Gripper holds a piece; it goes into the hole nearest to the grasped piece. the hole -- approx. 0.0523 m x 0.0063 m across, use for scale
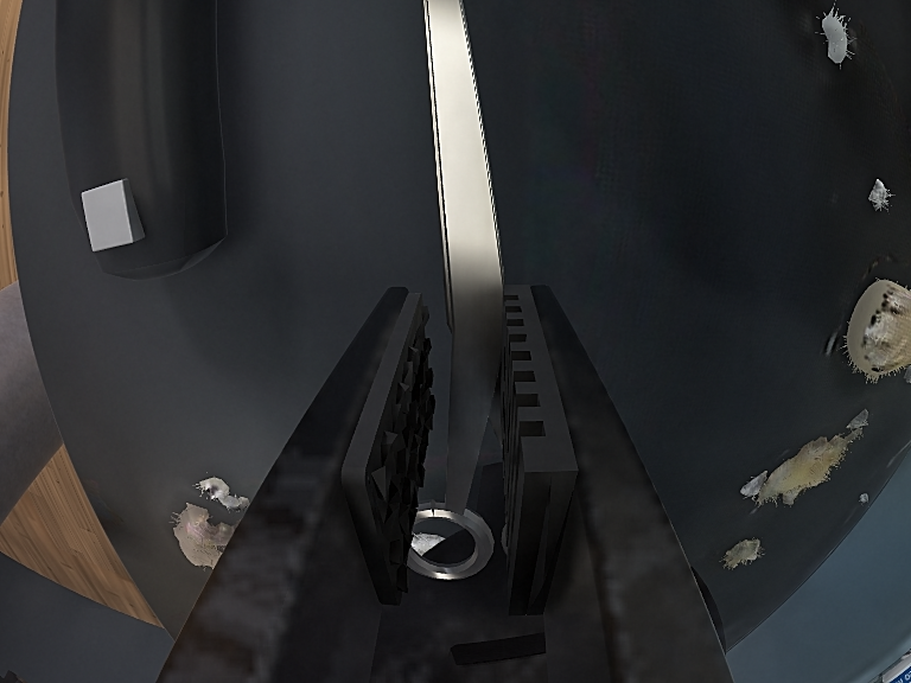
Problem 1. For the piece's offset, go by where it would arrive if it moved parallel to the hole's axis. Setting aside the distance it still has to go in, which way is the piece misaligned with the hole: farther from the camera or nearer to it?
Farther

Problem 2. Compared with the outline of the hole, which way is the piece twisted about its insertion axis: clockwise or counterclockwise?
It's twisted clockwise.

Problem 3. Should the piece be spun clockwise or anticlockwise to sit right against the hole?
anticlockwise

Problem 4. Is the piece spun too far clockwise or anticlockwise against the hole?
clockwise

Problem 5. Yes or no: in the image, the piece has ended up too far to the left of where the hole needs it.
Yes

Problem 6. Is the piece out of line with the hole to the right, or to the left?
left

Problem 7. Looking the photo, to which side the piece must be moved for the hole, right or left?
Right
